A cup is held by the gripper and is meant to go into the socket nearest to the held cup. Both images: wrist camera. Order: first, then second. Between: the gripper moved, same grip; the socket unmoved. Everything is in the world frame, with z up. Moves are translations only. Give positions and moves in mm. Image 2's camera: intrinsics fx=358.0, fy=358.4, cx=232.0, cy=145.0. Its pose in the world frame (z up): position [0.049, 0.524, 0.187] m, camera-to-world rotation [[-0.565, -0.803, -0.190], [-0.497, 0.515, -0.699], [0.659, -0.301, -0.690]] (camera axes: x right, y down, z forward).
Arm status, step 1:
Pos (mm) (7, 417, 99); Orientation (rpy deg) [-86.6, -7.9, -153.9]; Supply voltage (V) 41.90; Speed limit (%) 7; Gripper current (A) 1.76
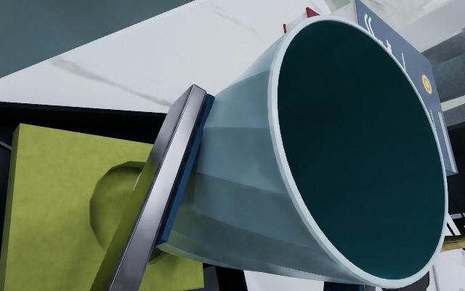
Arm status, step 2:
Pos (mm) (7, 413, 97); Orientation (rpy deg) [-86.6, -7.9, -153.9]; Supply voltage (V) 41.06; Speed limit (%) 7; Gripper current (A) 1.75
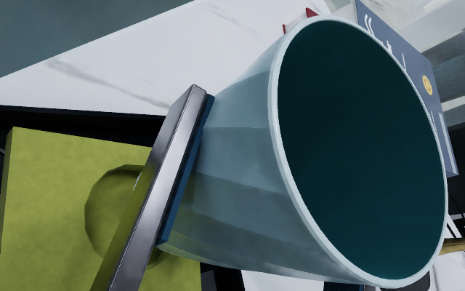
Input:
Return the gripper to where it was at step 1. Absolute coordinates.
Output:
(7, 417, 99)

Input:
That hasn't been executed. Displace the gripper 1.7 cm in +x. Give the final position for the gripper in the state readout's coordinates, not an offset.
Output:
(24, 413, 97)
